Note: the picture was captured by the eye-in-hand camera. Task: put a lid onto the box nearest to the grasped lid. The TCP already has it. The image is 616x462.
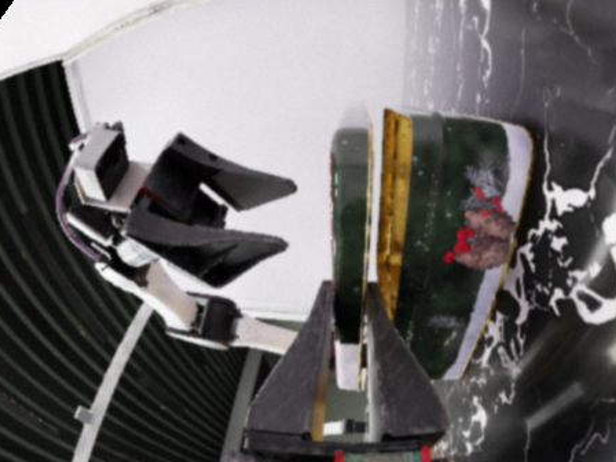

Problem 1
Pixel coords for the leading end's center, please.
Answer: (364, 229)
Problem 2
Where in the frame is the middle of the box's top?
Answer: (386, 223)
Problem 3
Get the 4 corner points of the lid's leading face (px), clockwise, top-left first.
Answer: (365, 97), (376, 129), (360, 400), (361, 258)
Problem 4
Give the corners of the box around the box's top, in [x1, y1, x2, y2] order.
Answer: [376, 105, 415, 388]
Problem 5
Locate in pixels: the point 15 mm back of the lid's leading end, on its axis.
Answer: (344, 229)
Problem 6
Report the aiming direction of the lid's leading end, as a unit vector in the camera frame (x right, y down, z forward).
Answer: [1.00, 0.02, -0.04]
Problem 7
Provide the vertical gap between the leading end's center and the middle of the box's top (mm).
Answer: 16.3 mm
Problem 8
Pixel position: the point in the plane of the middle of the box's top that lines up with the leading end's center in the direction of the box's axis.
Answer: (387, 230)
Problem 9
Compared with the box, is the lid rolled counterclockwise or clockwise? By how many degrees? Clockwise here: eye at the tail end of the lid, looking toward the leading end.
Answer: Clockwise, 4°
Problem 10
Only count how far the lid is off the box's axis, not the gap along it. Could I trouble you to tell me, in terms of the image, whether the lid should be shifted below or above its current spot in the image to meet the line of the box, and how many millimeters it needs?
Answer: Above, 5.5 mm
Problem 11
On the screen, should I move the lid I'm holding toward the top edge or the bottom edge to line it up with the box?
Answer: top
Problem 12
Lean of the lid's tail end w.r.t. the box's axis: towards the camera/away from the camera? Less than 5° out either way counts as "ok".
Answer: ok
